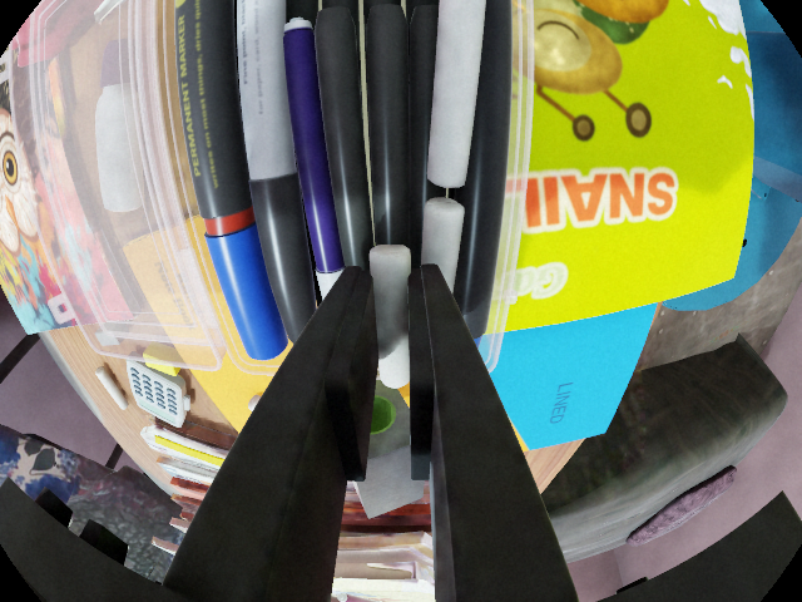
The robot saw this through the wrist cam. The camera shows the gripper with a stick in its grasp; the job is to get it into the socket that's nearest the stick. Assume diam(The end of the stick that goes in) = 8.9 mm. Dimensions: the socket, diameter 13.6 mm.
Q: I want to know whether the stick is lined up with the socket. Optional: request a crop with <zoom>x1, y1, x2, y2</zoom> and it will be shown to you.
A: <zoom>240, 260, 490, 510</zoom>
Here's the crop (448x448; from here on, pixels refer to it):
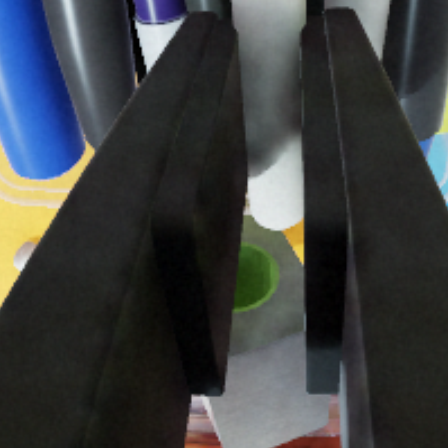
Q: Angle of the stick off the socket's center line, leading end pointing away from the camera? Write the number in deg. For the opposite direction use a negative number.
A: -7
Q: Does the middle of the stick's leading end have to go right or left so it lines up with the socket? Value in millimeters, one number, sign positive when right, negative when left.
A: -8.0
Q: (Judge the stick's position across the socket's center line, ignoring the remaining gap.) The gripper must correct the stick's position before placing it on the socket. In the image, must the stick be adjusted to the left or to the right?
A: To the left
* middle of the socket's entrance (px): [234, 275]
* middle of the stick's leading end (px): [279, 214]
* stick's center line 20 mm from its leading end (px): [273, 98]
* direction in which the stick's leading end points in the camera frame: [0.03, 0.90, 0.44]
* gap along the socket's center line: 15.1 mm
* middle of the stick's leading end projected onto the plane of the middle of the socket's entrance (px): [281, 274]
